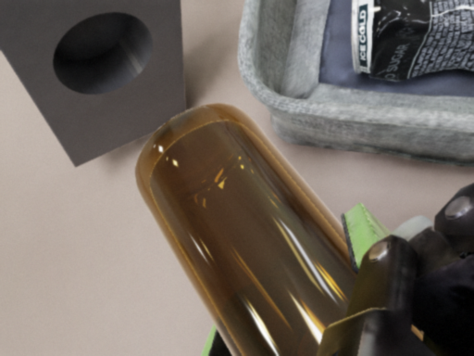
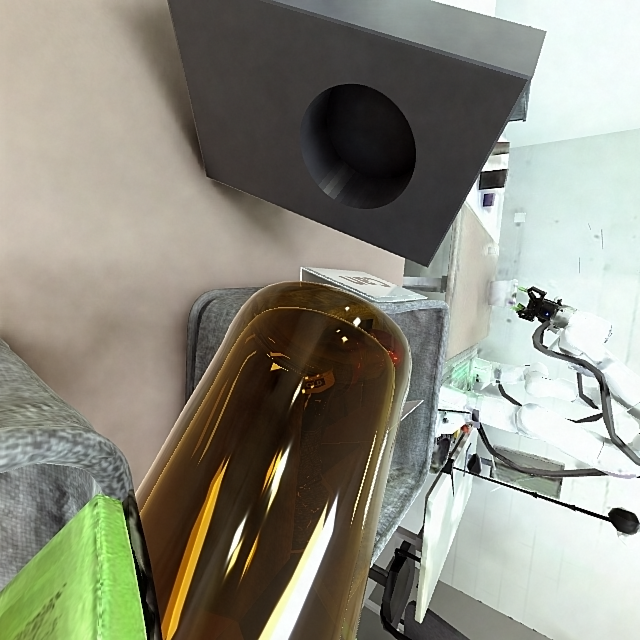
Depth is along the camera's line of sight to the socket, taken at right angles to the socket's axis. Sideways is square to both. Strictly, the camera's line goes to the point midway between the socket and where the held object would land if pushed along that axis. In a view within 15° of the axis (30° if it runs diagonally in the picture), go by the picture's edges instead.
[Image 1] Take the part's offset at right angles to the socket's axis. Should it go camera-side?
No.

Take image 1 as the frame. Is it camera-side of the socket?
Yes.

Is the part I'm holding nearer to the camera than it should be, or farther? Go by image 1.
It's nearer than it should be.

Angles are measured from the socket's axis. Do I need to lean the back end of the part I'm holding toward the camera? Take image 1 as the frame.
No.

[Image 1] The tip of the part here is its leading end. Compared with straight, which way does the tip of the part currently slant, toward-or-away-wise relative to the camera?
Away from the camera

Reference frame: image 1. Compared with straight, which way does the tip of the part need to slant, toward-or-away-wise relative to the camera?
Toward the camera
